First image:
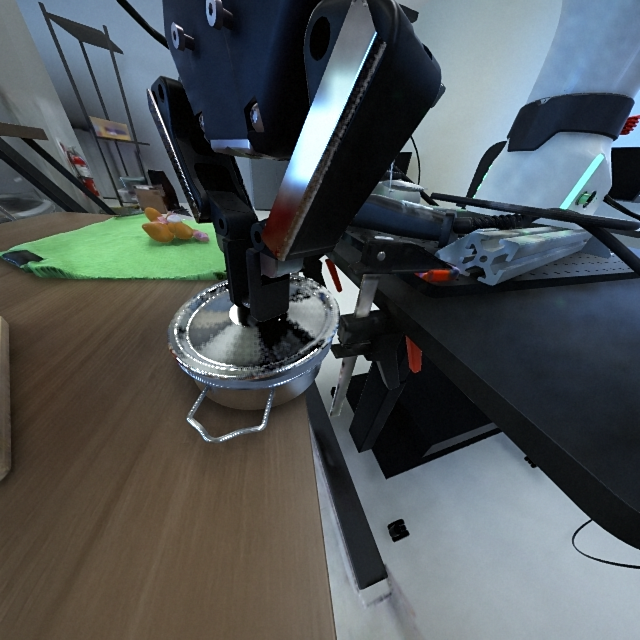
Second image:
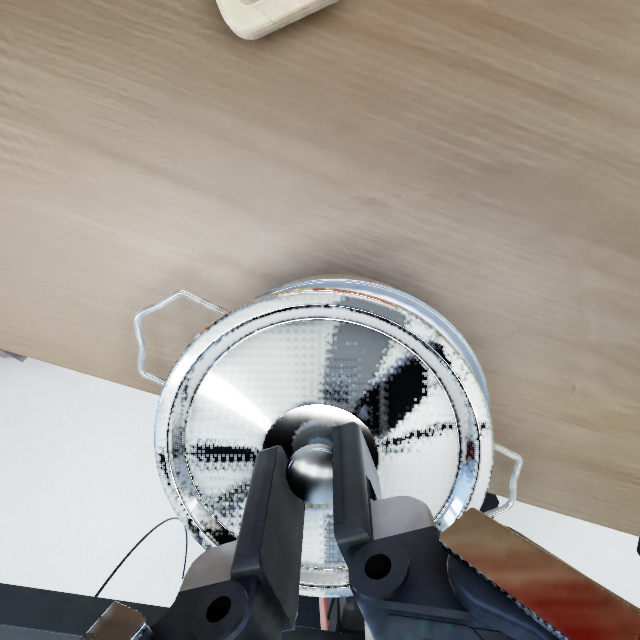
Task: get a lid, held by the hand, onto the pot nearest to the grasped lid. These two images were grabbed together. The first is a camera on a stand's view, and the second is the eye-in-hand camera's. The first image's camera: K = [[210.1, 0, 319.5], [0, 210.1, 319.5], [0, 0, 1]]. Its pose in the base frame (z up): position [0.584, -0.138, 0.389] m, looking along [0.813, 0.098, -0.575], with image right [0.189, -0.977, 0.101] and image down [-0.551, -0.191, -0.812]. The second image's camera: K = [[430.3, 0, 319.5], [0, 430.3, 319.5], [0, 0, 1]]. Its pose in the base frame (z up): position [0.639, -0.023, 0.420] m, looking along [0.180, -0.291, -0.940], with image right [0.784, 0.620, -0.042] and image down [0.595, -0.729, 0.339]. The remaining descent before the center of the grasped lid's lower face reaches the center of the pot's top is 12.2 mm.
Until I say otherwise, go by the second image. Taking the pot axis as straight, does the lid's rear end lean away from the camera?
No

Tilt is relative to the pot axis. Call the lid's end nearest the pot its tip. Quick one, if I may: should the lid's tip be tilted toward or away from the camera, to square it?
Toward

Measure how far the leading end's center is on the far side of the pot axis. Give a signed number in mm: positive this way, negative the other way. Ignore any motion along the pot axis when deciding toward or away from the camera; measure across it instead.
0.2

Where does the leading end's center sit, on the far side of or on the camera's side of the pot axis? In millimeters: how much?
Far side, 0.2 mm

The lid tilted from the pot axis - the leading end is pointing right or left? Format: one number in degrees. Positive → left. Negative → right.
-1

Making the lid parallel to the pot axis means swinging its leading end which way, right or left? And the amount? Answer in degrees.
Left, 1 degree

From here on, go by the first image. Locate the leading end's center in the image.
(260, 314)

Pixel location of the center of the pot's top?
(259, 326)

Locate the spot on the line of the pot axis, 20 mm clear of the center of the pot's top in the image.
(257, 300)

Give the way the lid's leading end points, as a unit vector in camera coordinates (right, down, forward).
[-0.01, 0.77, 0.63]

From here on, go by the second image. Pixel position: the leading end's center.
(320, 450)

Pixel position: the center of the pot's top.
(334, 427)

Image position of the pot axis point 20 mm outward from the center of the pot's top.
(333, 468)

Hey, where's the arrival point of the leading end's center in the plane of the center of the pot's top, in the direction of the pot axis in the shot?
(321, 427)

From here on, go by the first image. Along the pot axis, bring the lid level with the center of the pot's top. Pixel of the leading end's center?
(261, 329)

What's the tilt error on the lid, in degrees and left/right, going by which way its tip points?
6° right

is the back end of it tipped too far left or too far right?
left

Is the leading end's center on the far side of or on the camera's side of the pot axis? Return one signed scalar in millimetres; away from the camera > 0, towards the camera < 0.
-4.0

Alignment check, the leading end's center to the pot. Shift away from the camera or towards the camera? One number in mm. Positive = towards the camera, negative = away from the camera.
-4.0

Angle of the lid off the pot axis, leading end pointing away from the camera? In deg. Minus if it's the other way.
3

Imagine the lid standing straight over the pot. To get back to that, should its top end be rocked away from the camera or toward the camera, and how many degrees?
Away from the camera, 3 degrees.
